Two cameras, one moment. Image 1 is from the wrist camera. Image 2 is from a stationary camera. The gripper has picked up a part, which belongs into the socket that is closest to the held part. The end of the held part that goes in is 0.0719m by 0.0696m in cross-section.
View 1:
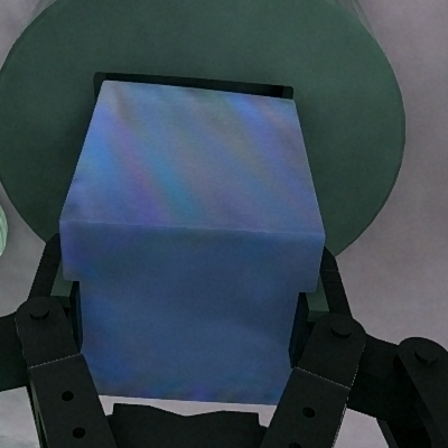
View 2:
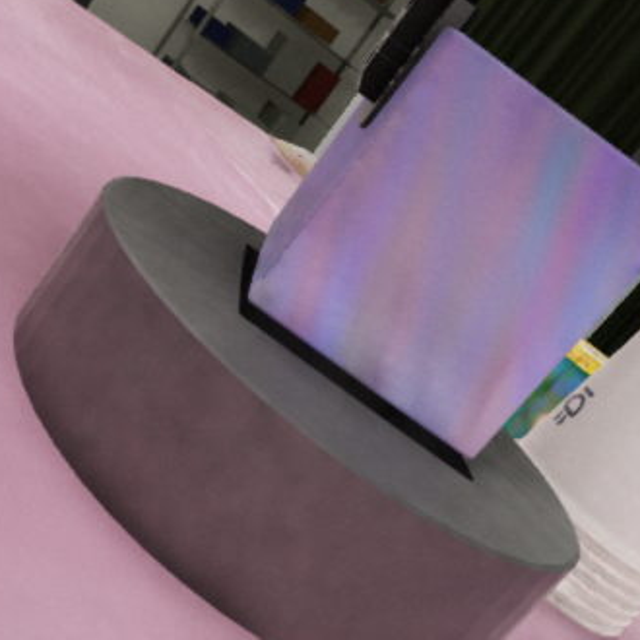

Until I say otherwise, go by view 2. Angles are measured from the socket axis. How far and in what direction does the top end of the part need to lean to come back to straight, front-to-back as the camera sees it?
5° away from the camera
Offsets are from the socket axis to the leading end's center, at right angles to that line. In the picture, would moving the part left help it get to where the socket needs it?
No
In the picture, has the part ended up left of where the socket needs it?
Yes
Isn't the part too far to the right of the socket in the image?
No
